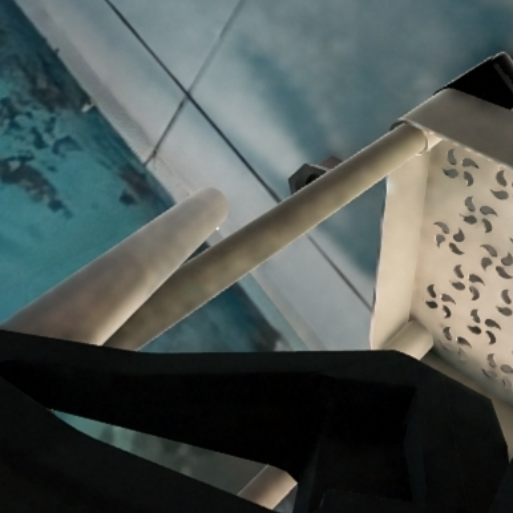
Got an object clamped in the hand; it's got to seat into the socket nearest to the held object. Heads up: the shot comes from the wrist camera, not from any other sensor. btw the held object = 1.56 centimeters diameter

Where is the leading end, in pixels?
(208, 207)
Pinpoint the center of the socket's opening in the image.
(309, 186)
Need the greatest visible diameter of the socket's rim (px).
30 px
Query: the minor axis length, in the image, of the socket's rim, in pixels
28 px
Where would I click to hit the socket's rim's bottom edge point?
(309, 201)
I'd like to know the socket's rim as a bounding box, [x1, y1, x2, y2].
[295, 172, 323, 201]
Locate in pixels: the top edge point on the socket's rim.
(309, 171)
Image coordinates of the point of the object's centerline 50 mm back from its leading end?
(174, 235)
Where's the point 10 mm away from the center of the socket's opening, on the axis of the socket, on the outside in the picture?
(306, 186)
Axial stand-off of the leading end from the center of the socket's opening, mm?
Can't tell exactly from nearly end-on: about 147 to 191 mm. A side view would settle it.
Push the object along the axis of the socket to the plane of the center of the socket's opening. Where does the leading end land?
(294, 197)
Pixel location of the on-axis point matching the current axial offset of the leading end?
(231, 190)
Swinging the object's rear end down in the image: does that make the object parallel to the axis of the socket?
No
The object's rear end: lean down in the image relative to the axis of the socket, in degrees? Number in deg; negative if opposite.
8
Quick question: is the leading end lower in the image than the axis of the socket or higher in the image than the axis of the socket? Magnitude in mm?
Lower, 6.4 mm
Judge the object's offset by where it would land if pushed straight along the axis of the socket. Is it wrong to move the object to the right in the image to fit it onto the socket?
No
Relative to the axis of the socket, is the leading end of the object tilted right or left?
Left
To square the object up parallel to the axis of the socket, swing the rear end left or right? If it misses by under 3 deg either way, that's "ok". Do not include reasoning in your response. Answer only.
Left
